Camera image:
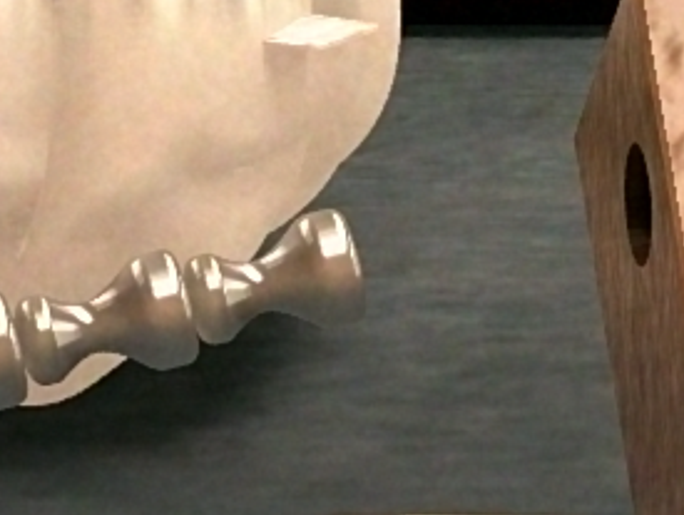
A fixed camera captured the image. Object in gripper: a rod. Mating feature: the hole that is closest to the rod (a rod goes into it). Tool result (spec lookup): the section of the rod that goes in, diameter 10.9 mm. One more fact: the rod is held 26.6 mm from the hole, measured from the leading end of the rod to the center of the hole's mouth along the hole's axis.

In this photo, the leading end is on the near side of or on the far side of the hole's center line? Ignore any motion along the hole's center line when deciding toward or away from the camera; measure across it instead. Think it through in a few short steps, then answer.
Leading end at [353, 263], hole at [638, 205]
Gap along the axis ≈ 26.6 mm
Pushed straight in, it lands at [633, 246]
Its miss has a component of 7.4 px to the far side
Scale that way ≈ 2.31 px/mm
Offset = 7.4 / 2.31 = 3.2 mm
So: Far side
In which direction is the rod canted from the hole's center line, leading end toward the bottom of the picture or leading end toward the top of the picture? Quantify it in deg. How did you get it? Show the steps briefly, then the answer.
Leading end at [353, 263]
30 mm back along its center line: [38, 342]
If it were straight, that would be at [30, 281]
The difference has a component of 61.1 px toward the bottom of the picture
At about 10.91 px/mm, that's 61.1 / 10.91 = 5.6 mm
Its back end leans asin(5.6 / 30) = 11° that way, so its leading end points toward the top of the picture
So: 11° up
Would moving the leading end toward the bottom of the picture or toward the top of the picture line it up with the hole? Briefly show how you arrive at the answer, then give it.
Leading end at [353, 263], hole at [638, 205]
Gap along the axis ≈ 26.6 mm
Pushed straight in, it lands at [633, 246]
Its miss has a component of 41.5 px toward the bottom of the picture
Scale that way ≈ 10.73 px/mm
Offset = 41.5 / 10.73 = 3.9 mm
So: Up
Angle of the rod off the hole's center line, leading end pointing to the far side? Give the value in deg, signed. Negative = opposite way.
-2
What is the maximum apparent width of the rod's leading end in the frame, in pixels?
117
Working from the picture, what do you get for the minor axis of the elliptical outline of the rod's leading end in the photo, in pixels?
16
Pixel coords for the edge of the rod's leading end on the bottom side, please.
[367, 320]
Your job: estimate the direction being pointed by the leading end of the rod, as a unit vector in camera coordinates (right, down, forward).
[0.95, -0.24, 0.18]
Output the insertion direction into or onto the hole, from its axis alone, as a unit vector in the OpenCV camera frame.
[0.97, -0.06, 0.22]
